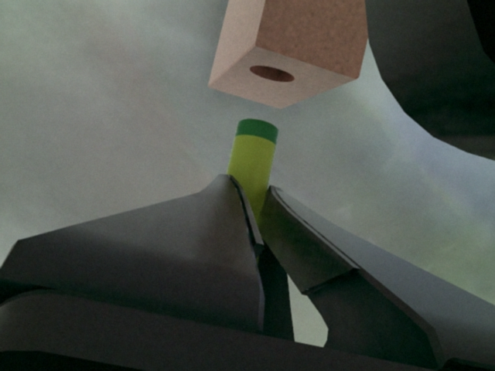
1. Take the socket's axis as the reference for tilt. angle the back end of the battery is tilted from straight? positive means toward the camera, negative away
+10°

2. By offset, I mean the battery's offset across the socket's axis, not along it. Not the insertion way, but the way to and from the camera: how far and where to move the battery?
1.8 mm farther from the camera
